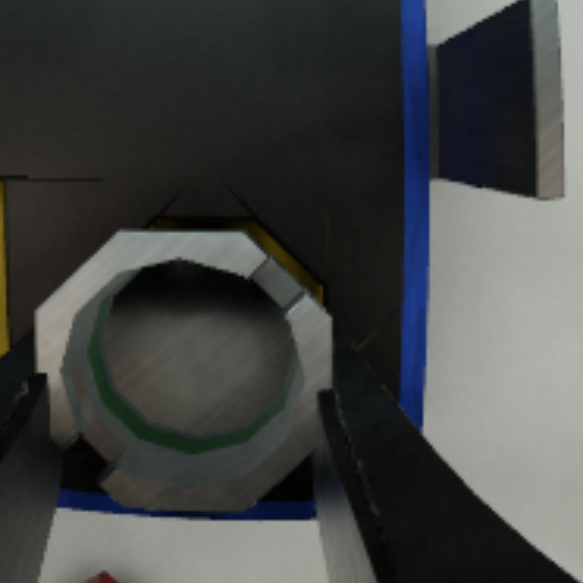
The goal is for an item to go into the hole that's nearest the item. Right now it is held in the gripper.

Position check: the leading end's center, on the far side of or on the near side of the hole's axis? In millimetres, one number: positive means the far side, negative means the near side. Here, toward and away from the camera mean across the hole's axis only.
0.0
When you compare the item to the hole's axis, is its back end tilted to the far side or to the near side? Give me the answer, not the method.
Near side
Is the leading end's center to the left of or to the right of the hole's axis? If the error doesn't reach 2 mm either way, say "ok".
ok
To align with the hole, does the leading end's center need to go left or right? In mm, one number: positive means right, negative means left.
+0.7
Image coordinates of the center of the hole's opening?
(205, 334)
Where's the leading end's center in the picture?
(198, 342)
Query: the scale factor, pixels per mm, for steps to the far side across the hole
4.9
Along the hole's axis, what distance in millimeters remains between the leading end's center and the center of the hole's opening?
6.0 mm
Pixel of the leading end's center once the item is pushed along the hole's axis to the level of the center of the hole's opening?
(201, 333)
